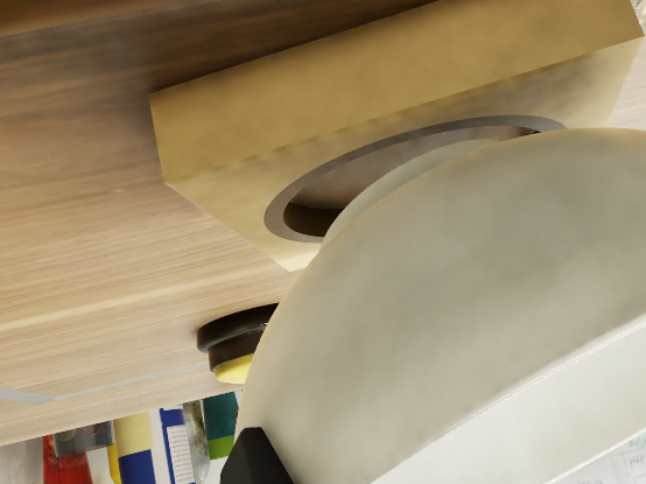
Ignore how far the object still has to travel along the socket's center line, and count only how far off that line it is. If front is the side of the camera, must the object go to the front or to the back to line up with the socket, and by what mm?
To the back, 22.5 mm.

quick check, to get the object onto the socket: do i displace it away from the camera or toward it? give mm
away from the camera, 22.5 mm

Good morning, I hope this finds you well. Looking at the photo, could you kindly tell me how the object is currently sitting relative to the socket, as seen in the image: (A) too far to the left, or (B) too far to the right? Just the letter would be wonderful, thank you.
A

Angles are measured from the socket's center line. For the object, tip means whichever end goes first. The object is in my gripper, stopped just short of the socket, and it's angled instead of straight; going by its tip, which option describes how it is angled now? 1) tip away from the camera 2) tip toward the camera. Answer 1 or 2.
1

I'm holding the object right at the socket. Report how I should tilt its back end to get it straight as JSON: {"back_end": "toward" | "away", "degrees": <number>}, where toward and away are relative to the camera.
{"back_end": "away", "degrees": 11}

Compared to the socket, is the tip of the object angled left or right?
Left.
